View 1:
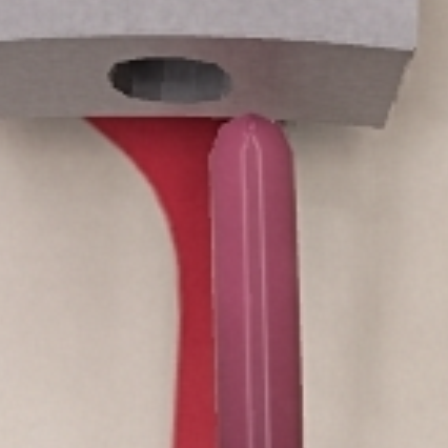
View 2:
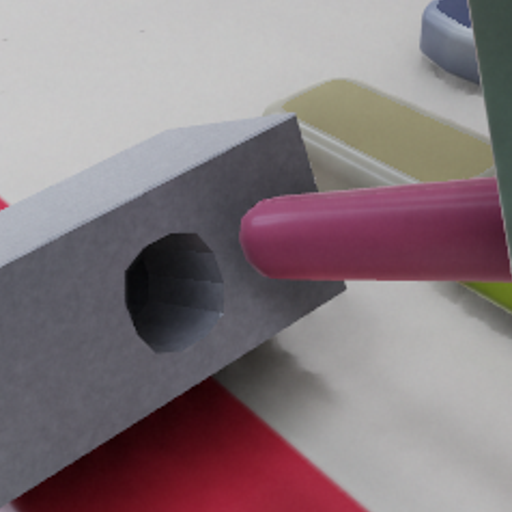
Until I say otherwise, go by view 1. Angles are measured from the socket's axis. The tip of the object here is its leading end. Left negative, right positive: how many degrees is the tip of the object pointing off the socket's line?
-5°

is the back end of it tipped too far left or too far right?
right

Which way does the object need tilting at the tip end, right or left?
Right

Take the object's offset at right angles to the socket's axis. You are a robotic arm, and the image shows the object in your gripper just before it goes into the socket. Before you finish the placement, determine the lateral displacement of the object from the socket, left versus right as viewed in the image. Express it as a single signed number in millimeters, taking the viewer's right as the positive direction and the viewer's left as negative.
+10.0 mm

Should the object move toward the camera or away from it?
away

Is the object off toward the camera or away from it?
toward

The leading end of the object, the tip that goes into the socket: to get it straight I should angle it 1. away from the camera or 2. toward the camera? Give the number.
2
